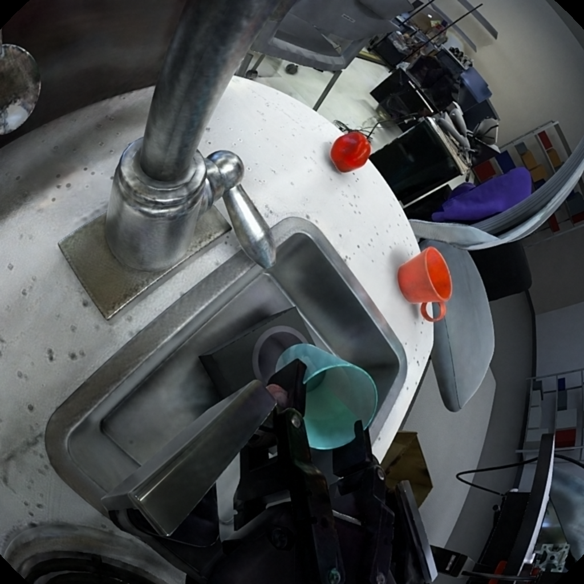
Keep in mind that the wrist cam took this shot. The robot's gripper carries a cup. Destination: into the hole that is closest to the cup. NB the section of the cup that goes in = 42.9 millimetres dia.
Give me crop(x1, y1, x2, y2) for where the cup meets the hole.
crop(230, 250, 420, 440)
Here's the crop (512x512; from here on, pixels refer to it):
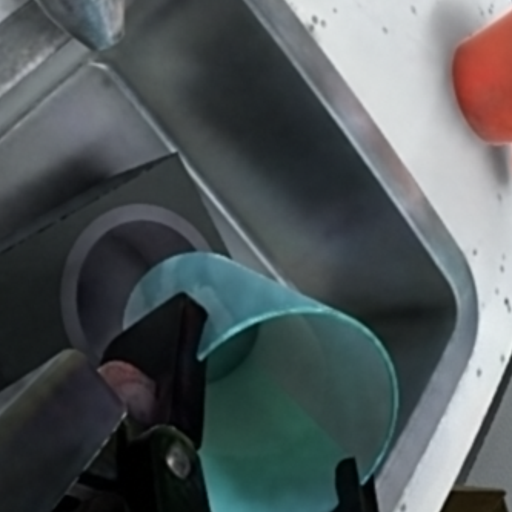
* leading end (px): (193,321)
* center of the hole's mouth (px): (148,299)
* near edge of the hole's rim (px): (74,301)
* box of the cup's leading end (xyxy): [122, 251, 261, 386]
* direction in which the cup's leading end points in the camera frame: [-0.24, -0.04, 0.97]
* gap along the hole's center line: 19 mm
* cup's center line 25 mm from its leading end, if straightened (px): (253,318)
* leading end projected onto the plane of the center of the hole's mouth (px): (156,322)

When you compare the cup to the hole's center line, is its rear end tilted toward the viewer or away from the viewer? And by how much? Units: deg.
19° toward

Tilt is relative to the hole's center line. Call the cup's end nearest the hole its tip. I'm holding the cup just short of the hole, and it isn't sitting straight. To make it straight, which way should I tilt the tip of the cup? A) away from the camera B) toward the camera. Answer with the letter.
B

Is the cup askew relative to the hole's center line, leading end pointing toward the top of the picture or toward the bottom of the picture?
up

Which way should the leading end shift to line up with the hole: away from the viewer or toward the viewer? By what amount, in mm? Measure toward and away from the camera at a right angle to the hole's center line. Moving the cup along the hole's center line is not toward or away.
2 mm toward

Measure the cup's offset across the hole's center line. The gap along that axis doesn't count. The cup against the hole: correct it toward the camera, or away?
toward the camera
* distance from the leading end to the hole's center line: 7 mm
